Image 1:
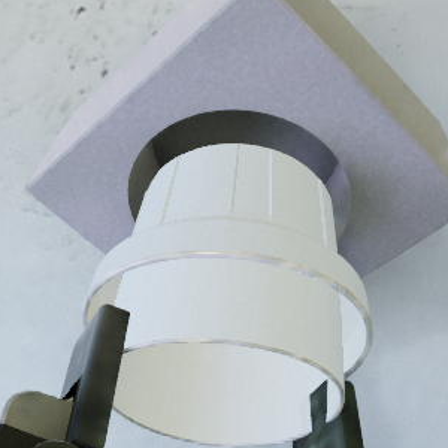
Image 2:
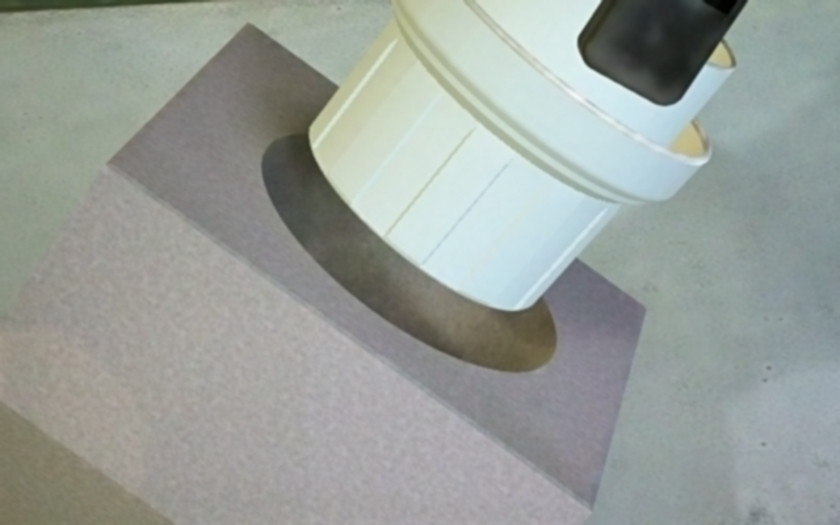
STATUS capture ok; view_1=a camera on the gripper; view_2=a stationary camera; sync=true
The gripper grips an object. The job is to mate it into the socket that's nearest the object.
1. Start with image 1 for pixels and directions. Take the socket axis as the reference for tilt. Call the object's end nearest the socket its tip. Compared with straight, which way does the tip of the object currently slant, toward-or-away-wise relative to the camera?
Toward the camera
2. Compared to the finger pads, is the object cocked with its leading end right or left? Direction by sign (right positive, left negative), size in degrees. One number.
1
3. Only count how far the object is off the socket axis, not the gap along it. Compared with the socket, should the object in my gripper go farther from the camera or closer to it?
It should go farther from the camera.
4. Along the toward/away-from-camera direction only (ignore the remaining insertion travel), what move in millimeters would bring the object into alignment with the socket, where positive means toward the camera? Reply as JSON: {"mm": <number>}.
{"mm": -3.5}
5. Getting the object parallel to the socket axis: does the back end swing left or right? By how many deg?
1° left
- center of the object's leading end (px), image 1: (238, 214)
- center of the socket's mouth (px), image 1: (237, 206)
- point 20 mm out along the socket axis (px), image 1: (232, 248)
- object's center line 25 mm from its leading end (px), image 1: (231, 276)
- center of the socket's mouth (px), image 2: (411, 249)
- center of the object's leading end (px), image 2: (419, 216)
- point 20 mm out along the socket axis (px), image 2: (466, 176)
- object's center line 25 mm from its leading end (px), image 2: (496, 124)
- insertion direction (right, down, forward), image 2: [-0.55, 0.74, 0.38]
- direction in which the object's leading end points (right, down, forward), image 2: [-0.61, 0.73, 0.31]
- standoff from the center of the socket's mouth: 7.8 mm
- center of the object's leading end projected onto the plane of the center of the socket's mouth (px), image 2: (398, 244)
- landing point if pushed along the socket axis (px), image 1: (239, 198)
